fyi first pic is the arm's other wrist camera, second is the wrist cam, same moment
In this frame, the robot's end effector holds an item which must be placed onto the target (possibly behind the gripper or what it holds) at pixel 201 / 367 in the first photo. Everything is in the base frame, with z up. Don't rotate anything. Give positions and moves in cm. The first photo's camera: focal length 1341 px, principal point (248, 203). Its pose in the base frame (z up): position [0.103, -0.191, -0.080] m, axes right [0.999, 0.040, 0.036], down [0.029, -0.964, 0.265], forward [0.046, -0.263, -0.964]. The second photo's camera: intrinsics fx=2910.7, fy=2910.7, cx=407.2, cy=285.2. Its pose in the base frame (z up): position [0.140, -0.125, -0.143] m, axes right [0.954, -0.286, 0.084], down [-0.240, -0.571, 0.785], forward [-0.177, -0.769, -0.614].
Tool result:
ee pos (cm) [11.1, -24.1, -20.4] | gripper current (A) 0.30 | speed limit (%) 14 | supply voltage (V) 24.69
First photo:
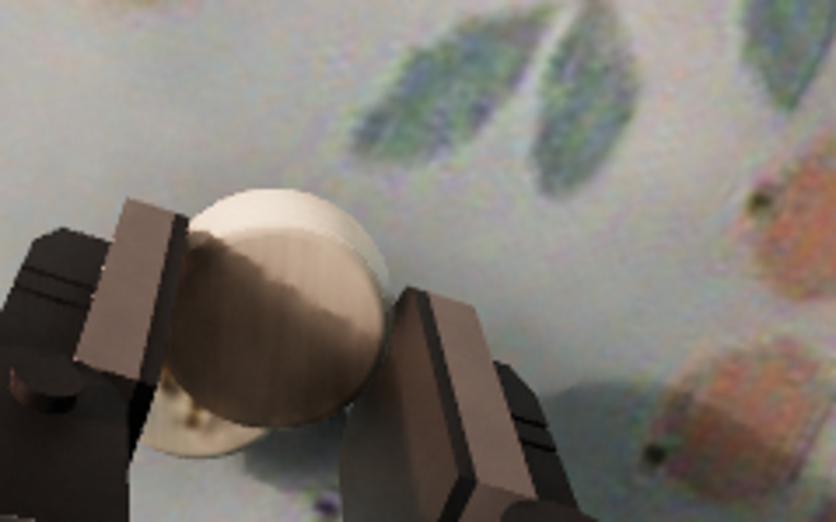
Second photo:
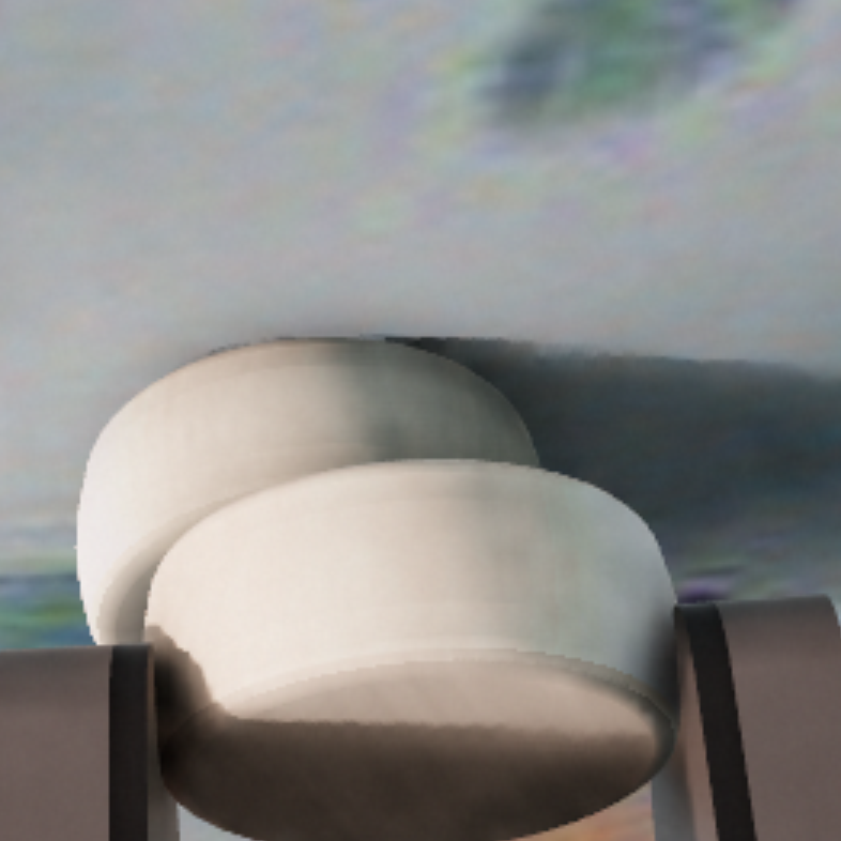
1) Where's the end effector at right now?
[11.1, -24.1, -20.4]
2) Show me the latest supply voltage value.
24.69 V
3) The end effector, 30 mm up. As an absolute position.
[11.1, -24.1, -17.4]
